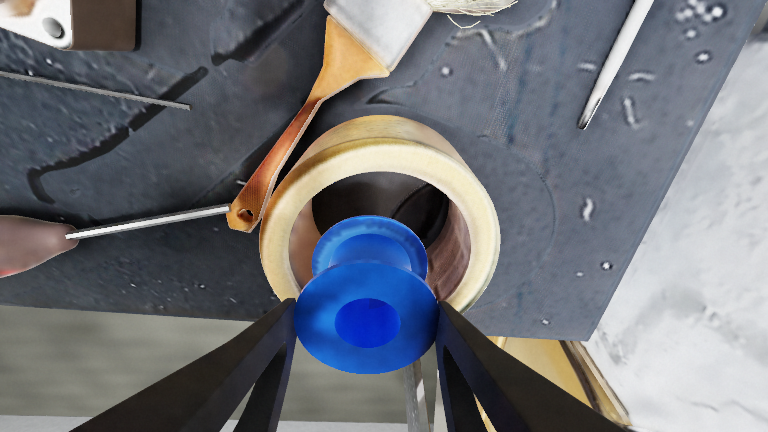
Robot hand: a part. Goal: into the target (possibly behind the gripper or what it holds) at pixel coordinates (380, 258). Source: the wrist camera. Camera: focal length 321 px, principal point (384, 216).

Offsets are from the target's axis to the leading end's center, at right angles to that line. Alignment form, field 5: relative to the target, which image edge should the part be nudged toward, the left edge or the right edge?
Right edge

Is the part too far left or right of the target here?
left

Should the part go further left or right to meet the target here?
right

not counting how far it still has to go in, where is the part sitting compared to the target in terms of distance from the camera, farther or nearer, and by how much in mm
farther, 3.4 mm

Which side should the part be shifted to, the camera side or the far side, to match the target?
The camera side, 3.4 mm.
